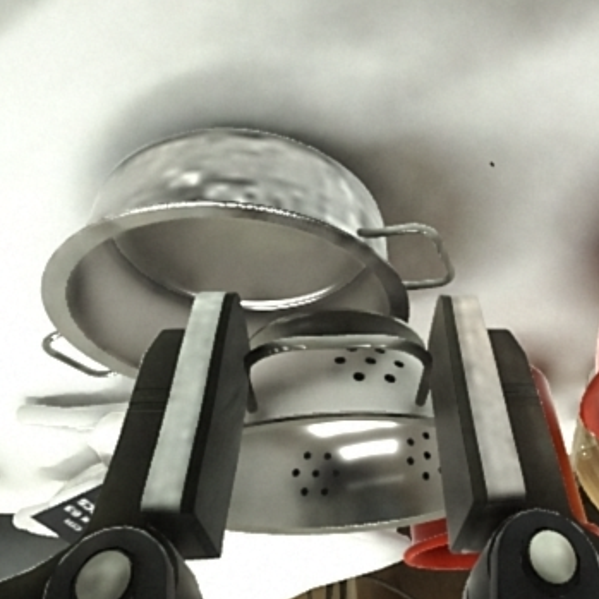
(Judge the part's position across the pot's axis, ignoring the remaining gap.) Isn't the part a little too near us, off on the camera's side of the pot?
No
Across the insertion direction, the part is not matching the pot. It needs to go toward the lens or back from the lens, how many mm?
Toward the lens, 11.6 mm.
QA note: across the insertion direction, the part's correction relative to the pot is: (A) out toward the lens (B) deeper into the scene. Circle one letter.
A
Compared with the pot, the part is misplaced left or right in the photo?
Right
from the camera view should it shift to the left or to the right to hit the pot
to the left
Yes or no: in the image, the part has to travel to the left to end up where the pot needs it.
Yes
